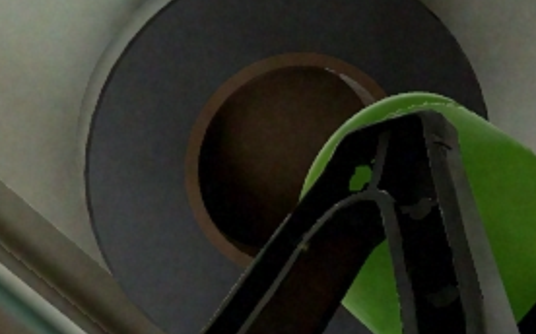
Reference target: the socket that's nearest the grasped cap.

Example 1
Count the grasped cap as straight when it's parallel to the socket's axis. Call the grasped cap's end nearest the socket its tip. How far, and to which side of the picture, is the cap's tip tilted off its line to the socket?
14° to the left
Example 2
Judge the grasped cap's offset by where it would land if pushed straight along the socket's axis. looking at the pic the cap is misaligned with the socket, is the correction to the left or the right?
to the left
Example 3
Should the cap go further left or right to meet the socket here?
left
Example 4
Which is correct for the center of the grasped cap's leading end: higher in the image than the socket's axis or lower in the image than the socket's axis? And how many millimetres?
1.5 mm higher
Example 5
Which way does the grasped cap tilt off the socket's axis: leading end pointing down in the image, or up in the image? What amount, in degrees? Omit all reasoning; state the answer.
14° up
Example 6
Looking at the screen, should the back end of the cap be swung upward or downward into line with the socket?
upward
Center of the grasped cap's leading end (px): (395, 197)
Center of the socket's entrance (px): (299, 166)
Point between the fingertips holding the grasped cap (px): (460, 202)
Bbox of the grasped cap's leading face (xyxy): [295, 91, 487, 298]
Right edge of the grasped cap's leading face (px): (487, 179)
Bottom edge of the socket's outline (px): (300, 266)
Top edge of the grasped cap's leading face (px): (410, 91)
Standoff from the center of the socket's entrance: 36.0 mm
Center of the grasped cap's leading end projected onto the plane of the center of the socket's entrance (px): (327, 155)
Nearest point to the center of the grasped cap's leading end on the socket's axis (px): (363, 210)
